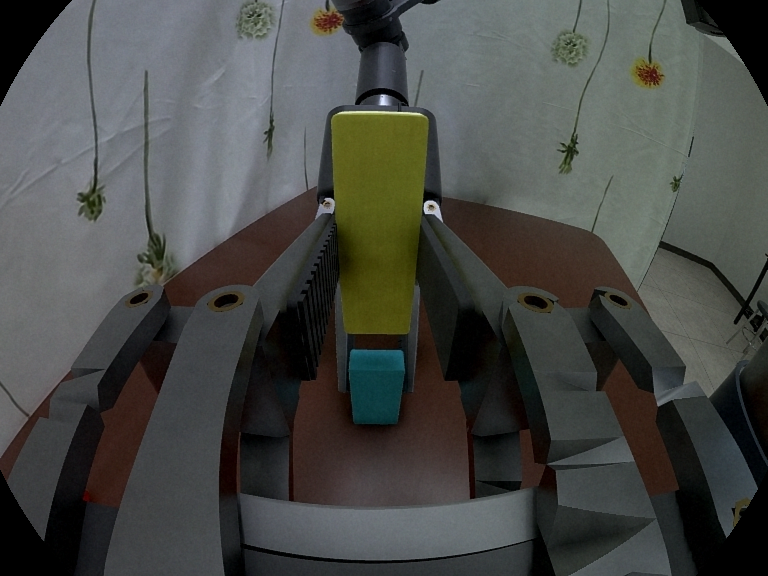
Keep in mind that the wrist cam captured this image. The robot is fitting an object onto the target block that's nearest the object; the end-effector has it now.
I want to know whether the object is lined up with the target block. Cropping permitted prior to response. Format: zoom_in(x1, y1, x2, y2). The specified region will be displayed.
zoom_in(180, 50, 590, 460)
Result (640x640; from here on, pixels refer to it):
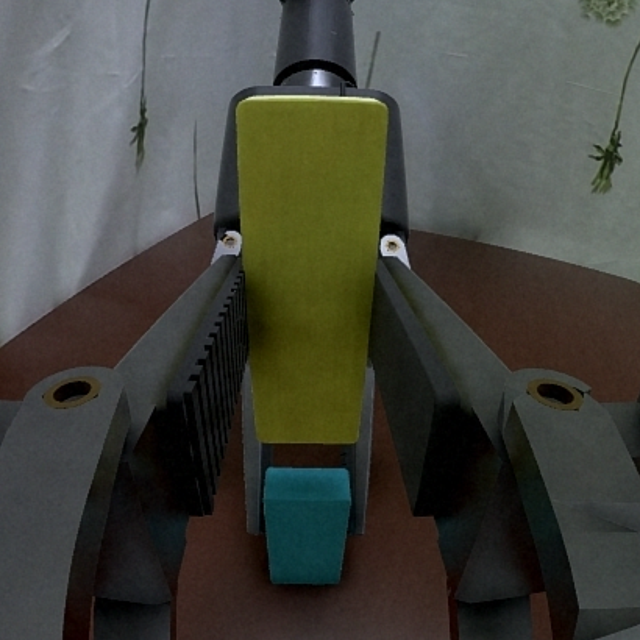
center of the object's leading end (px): (307, 428)
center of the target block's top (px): (307, 482)
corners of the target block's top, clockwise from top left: (266, 466), (347, 466), (350, 500), (263, 499)
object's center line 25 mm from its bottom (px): (308, 358)
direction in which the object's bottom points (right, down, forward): [-0.02, 0.79, 0.61]
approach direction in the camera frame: [-0.03, 0.81, 0.59]
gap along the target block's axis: 2.57 cm
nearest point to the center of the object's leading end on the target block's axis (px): (308, 426)
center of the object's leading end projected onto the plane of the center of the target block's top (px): (306, 484)
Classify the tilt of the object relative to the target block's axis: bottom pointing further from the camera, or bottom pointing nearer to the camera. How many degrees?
1° further
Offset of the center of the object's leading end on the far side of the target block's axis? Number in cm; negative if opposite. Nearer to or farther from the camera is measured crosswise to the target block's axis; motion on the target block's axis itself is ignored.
-0.07
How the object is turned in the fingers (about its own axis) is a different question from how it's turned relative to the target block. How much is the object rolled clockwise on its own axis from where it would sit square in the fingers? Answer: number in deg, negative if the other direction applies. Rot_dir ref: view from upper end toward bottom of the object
1
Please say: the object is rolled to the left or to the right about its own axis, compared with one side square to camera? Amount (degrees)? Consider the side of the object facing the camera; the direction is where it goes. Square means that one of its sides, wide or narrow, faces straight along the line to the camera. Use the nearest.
0°
